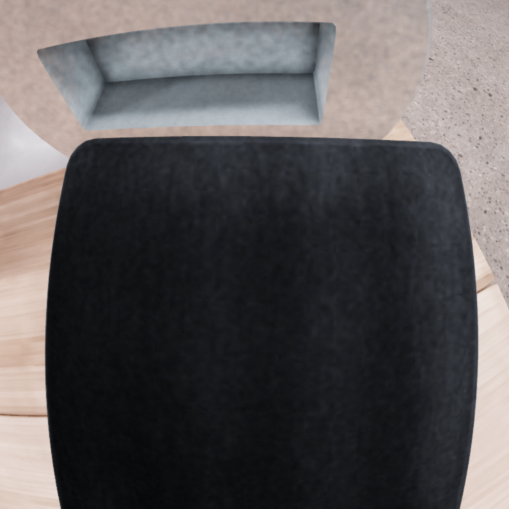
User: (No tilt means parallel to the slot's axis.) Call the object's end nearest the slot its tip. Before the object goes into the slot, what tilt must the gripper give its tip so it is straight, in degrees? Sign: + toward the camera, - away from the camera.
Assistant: -10°
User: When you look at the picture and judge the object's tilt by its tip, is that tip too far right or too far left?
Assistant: The tip is too far left.
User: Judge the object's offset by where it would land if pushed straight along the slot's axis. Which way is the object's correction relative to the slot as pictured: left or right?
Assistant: Left
